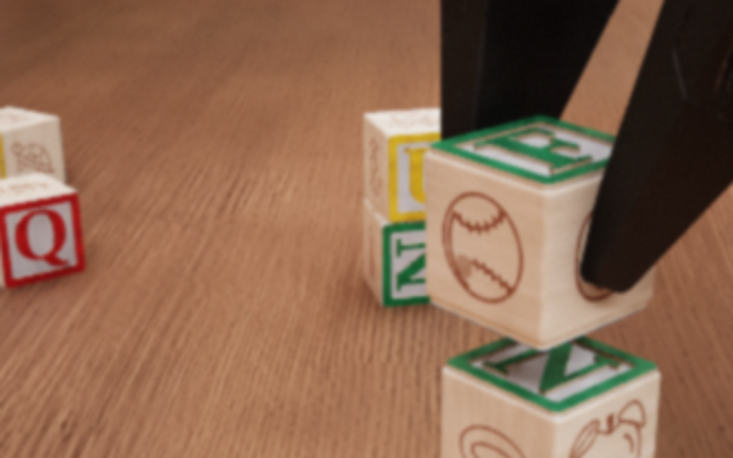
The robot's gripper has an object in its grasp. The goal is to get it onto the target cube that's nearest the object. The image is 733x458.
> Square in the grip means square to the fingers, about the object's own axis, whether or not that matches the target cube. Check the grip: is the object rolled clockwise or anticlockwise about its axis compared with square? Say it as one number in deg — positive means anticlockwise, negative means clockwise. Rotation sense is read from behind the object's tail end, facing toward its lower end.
-0.9

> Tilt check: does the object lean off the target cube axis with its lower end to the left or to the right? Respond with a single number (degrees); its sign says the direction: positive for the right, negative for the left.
0.3

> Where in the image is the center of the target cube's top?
[551, 363]

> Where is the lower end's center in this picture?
[538, 304]

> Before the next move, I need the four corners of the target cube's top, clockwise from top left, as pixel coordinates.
[442, 361], [546, 320], [661, 365], [557, 412]

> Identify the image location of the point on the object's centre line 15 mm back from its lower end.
[541, 226]

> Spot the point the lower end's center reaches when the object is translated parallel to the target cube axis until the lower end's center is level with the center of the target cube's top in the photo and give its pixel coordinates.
[536, 367]

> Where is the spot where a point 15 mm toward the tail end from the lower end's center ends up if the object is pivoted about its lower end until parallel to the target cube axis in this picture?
[541, 225]
